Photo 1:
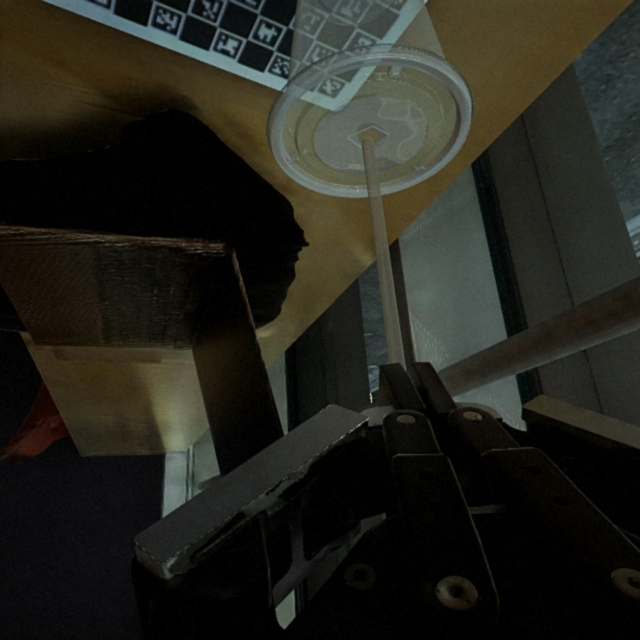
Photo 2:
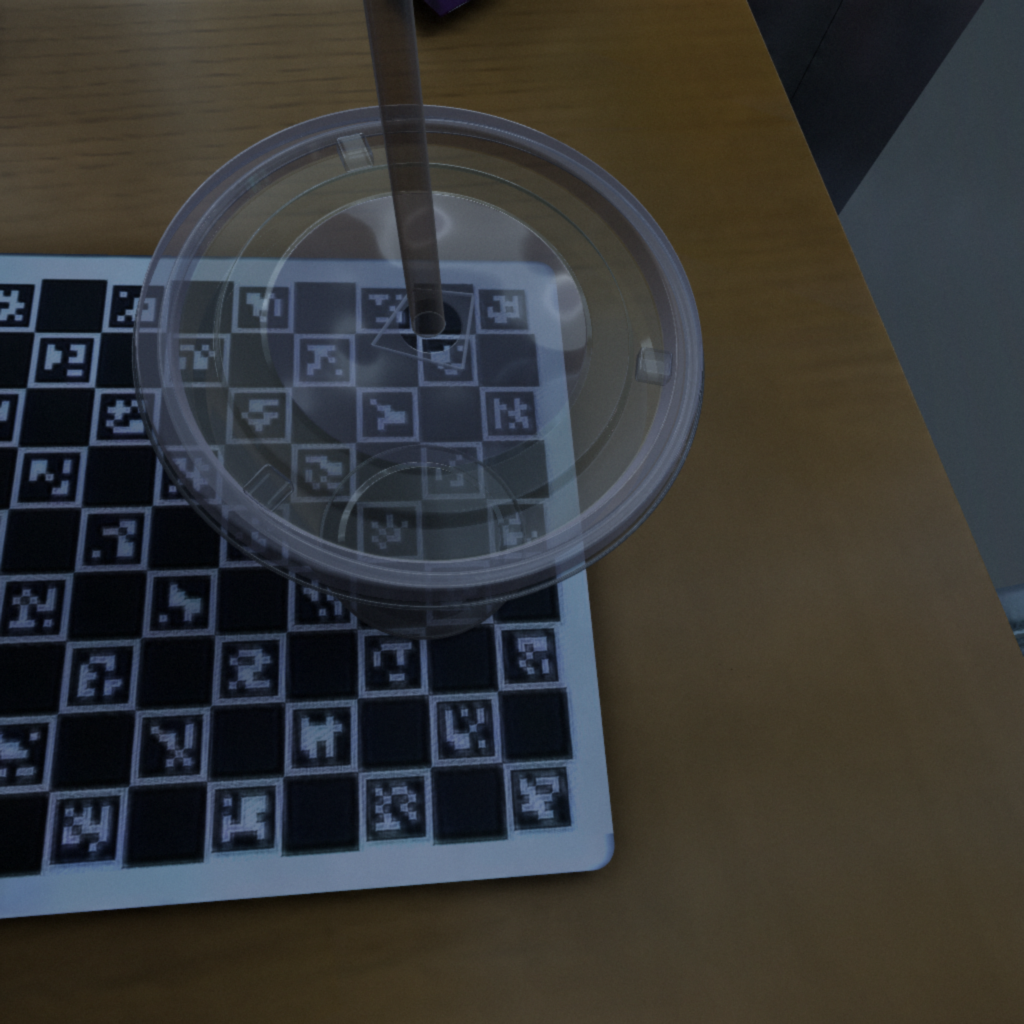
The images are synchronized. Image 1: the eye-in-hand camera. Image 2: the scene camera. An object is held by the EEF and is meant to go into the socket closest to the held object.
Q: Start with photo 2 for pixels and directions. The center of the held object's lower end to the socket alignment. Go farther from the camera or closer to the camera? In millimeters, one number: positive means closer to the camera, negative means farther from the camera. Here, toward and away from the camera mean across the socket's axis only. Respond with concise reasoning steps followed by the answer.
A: Photo 2: leading end at (428,325), socket at (428,330)
Photo 1: leading end at (367,141), socket at (366,139)
Let g be the gap along the axis, d the offset away from photo 2's camera, and s the offset to the right in photo 2
s ≈ -0.1 mm
In photo 2 it looks 0.9 mm out along the axis: 0.56 g + 0.83 d = 0.9
In photo 1 it looks 0.9 mm out along the axis: 0.76 g - 0.47 d + 0.45 s = 0.9
Solving: g = 1.4 mm, d = 0.2 mm
So: 0.2
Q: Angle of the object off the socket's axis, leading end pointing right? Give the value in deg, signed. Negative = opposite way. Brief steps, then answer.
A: Leading end at (428,325)
30 mm back along its center line: (410,182)
If it were straight, that would be at (435,204)
The difference has a component of 26.0 px left
At about 7.03 px/mm, that's 26.0 / 7.03 = 3.7 mm
Its back end leans asin(3.7 / 30) = 7° that way, so its leading end points right
So: 7
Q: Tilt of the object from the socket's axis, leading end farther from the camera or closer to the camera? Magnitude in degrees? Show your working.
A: If it were straight, the object would be seen about 34° from end-on
It's seen about 42° from end-on
Its back end leans 42 - 34 = 8° farther from the camera, so its leading end points closer to the camera
So: Closer, 8°
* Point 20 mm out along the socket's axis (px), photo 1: (371,172)
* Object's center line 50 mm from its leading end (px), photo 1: (377,216)
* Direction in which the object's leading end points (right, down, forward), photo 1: [-0.04, -0.85, 0.52]
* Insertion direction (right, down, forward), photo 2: [-0.12, 0.37, 0.92]
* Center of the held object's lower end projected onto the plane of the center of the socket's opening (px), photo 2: (428,329)
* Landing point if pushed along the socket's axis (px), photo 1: (367,139)
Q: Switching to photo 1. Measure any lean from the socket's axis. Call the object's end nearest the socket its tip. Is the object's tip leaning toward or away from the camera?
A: It's leaning away from the camera.
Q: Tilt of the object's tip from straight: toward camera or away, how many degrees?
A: Away, 10°
